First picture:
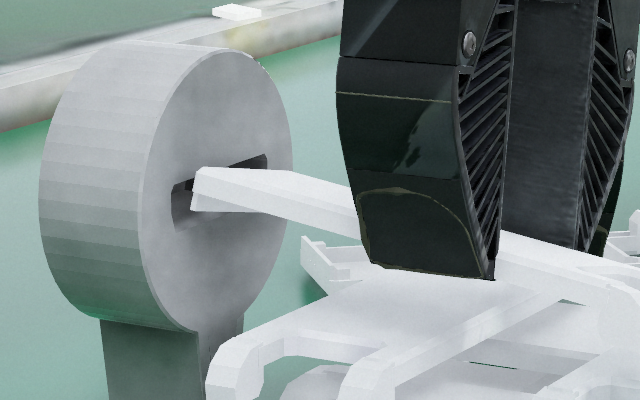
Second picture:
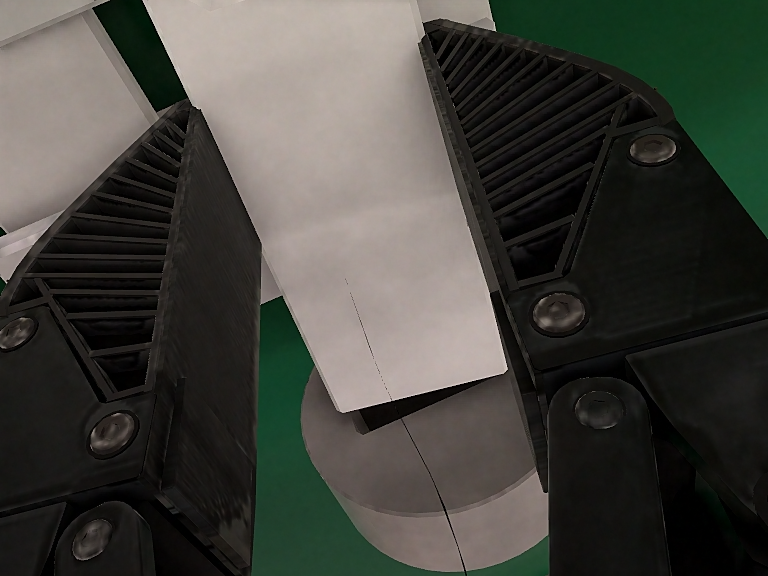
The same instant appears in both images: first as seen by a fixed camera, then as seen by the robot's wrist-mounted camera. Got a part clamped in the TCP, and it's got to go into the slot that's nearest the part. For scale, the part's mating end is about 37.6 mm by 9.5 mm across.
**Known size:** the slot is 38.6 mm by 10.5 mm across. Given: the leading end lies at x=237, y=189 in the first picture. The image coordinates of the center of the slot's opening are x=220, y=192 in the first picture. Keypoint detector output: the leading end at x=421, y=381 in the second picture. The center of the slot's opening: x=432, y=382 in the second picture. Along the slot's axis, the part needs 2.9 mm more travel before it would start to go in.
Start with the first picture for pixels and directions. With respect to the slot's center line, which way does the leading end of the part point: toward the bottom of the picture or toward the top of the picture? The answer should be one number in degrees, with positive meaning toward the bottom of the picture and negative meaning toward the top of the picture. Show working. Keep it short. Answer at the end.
Leading end at x=237, y=189
50 mm back along its center line: x=438, y=246
If it were straight, that would be at x=444, y=214
The difference has a component of 31.7 px toward the bottom of the picture
At about 4.86 px/mm, that's 31.7 / 4.86 = 6.5 mm
Its tail end leans asin(6.5 / 50) = 7° that way, so its leading end points toward the top of the picture
=> -7

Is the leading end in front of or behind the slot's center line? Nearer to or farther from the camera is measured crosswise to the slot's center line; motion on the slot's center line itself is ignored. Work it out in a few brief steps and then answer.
The first picture: leading end at x=237, y=189, slot at x=220, y=192
The second picture: leading end at x=421, y=381, slot at x=432, y=382
Let g be the gap along the axis, d the offset away from the first picture's camera, and s the offset downward in the first picture
s ≈ -1.2 mm
In the first picture it looks 3.5 mm out along the axis: 0.85 g + 0.52 d = 3.5
In the second picture it looks -2.2 mm across the axis (right is positive): -0.98 d + 0.2 s = -2.2
Solving: g = 2.9 mm, d = 2.0 mm
=> Behind

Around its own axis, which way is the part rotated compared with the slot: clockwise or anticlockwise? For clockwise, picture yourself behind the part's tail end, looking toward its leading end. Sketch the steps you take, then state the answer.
Across its leading end, its midline runs from x=233, y=210 to x=242, y=167
Matched to the slot, that would run from x=235, y=210 to x=239, y=167
So it's rolled about 12° clockwise
=> Clockwise

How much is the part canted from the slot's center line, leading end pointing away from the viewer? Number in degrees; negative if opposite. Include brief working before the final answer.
Leading end at x=237, y=189
50 mm back along its center line: x=438, y=246
If it were straight, that would be at x=444, y=214
The difference has a component of 0.3 px toward the viewer
At about 2.18 px/mm, that's 0.3 / 2.18 = 0.1 mm
Its tail end leans asin(0.1 / 50) = 0° that way
=> 0

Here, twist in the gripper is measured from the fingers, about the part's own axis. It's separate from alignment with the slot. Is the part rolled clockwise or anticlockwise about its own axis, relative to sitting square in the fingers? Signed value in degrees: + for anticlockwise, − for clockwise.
-1
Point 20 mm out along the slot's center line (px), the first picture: x=300, y=202
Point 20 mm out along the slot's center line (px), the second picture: x=409, y=323
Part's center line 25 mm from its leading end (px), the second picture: x=389, y=292
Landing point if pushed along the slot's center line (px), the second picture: x=424, y=389
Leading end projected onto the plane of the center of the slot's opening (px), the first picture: x=226, y=187

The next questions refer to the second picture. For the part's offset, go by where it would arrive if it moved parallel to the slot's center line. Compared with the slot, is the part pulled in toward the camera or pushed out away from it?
Pulled in

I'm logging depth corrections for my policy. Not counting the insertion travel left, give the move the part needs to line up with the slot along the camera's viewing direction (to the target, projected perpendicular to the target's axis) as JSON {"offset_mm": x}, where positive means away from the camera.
{"offset_mm": 0.8}
